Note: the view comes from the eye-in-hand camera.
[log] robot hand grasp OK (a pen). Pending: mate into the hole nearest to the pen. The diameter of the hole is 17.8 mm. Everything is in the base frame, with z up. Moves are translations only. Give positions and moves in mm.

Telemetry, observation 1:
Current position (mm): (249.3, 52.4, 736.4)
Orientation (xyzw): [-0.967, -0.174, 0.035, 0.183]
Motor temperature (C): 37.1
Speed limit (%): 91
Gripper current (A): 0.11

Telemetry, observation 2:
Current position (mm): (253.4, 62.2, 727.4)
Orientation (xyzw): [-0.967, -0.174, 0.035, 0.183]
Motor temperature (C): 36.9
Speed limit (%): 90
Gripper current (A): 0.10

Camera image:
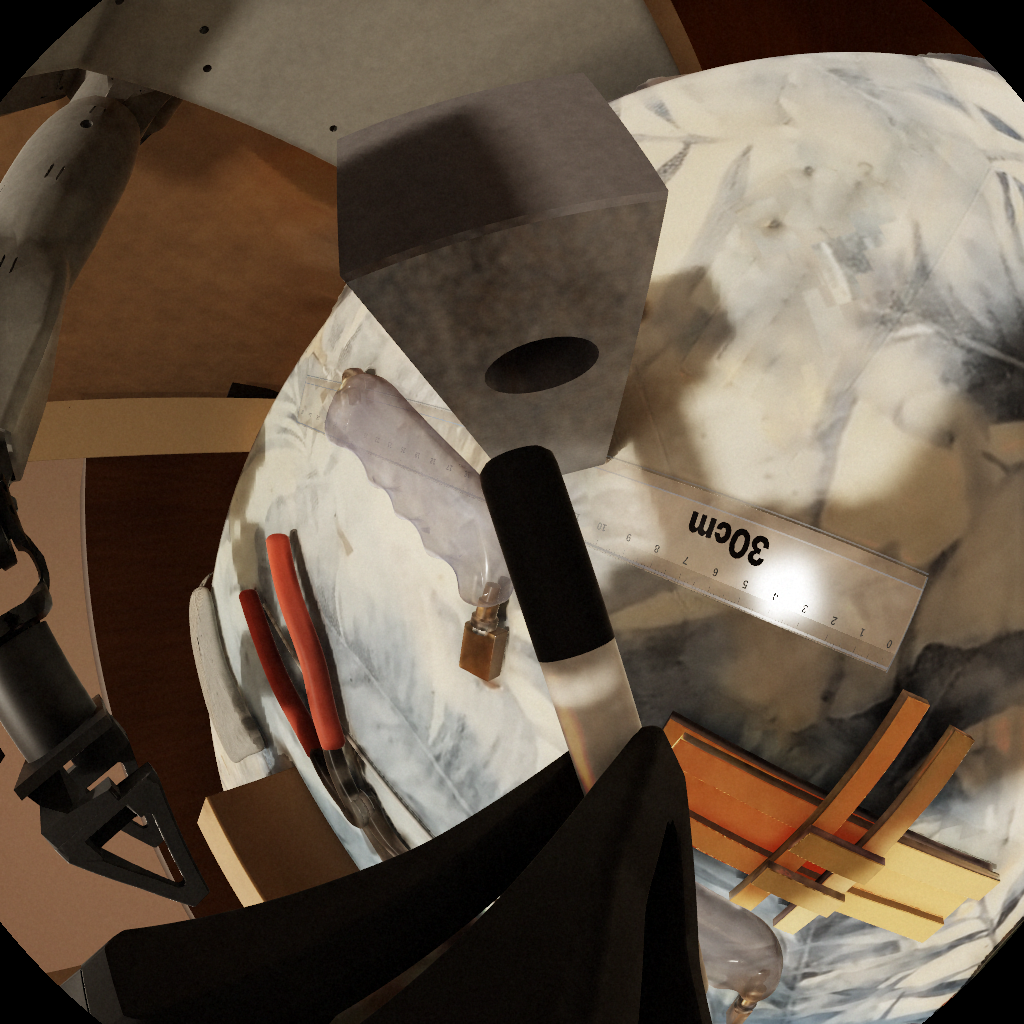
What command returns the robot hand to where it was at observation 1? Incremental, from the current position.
(-4.1, -9.8, 9.0)
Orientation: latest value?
[-0.967, -0.174, 0.035, 0.183]
